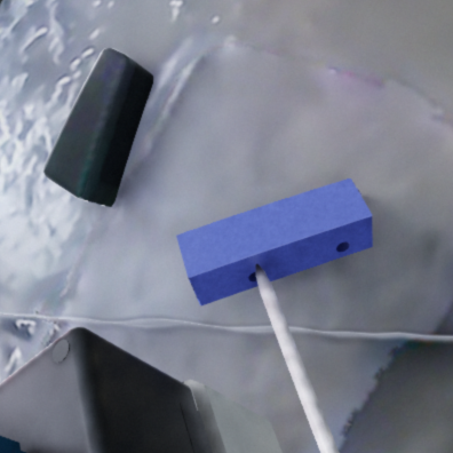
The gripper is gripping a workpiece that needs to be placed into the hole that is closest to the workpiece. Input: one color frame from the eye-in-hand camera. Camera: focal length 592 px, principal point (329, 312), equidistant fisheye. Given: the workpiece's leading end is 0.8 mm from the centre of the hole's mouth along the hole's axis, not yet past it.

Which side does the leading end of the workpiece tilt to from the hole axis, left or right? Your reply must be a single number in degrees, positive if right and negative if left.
0

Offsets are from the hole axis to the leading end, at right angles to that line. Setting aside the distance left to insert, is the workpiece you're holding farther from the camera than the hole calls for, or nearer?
Nearer

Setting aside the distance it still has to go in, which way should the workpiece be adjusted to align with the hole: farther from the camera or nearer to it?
Farther

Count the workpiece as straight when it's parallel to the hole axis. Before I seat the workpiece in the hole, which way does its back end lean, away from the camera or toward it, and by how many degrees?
Toward the camera, by 9 degrees.

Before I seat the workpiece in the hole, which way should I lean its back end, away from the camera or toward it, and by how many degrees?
Away from the camera, by 9 degrees.
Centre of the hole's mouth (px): (255, 276)
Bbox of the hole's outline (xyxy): [248, 271, 262, 281]
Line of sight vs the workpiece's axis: 43°
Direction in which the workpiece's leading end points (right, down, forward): [-0.33, -0.69, 0.65]
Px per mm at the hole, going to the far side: 1.4
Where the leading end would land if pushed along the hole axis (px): (256, 263)
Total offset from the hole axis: 8.9 mm
